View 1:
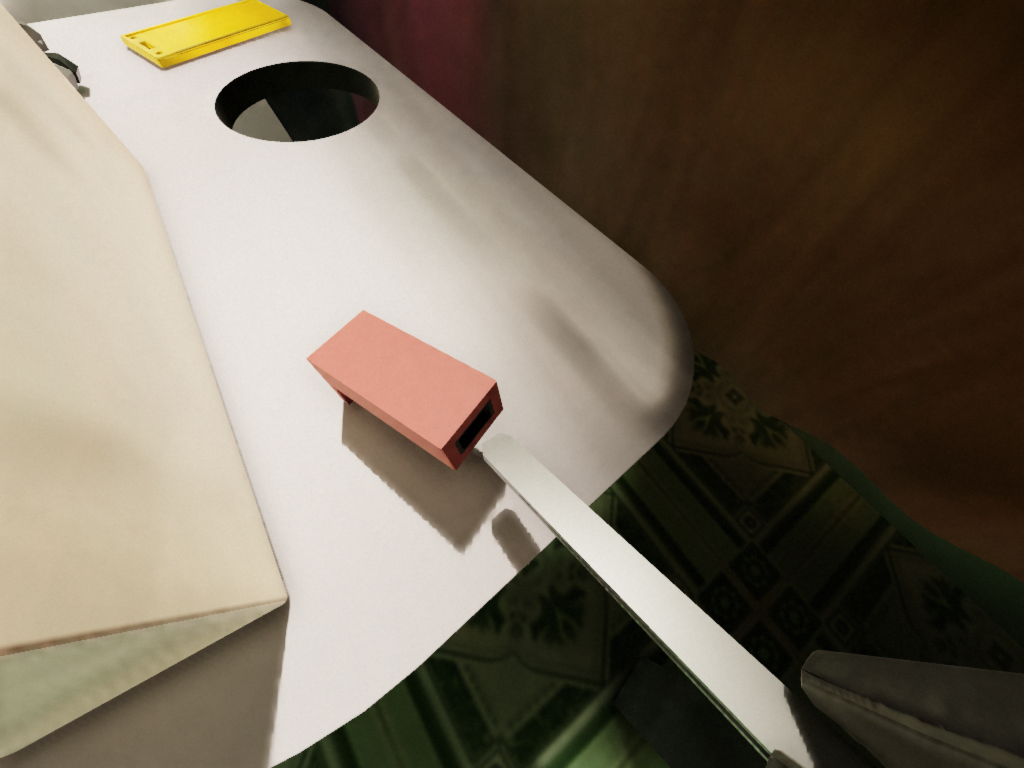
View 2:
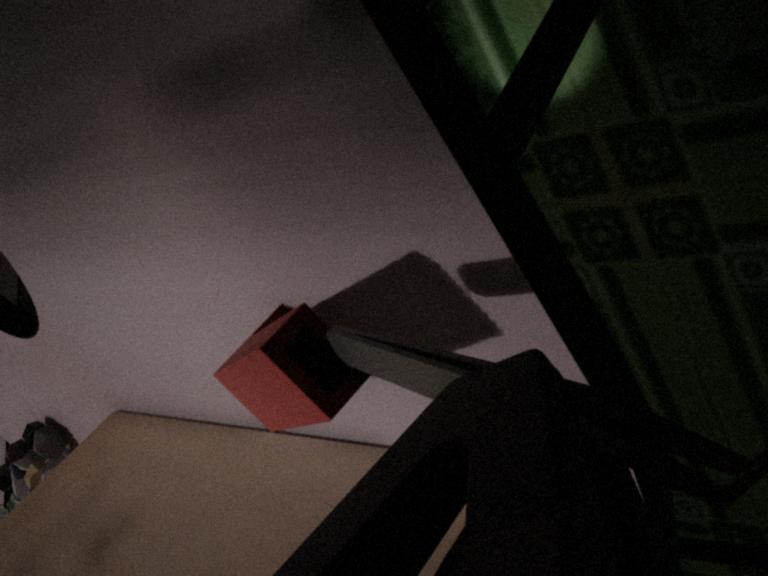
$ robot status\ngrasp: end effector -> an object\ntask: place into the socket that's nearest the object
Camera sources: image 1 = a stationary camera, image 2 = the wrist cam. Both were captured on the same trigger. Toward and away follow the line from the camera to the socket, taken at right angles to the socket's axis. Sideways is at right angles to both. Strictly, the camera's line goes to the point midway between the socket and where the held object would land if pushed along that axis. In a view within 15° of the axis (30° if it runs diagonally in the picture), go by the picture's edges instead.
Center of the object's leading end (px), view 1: (490, 440)
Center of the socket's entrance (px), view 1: (475, 427)
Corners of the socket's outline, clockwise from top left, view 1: (487, 403), (491, 415), (463, 450), (458, 440)
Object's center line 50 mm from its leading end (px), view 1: (683, 634)
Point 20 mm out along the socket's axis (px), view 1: (549, 472)
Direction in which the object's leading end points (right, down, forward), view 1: [-0.64, -0.51, 0.58]
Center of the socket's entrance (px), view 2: (318, 361)
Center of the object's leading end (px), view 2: (336, 343)
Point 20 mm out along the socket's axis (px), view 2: (353, 347)
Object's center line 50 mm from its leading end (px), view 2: (474, 389)
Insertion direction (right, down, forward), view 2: [-0.37, 0.20, 0.91]
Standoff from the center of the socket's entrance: 3 mm
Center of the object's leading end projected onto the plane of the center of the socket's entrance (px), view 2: (330, 345)
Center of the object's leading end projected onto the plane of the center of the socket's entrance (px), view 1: (479, 433)
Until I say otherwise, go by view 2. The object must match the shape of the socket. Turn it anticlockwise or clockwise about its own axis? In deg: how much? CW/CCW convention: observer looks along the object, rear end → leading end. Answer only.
Anticlockwise, 9°
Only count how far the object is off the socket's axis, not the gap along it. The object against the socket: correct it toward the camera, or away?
toward the camera
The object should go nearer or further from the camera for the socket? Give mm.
Nearer, 4 mm.
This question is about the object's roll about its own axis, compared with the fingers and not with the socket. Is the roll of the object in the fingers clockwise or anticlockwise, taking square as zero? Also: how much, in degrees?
Clockwise, 11°
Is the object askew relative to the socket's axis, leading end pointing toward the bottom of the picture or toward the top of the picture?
Up
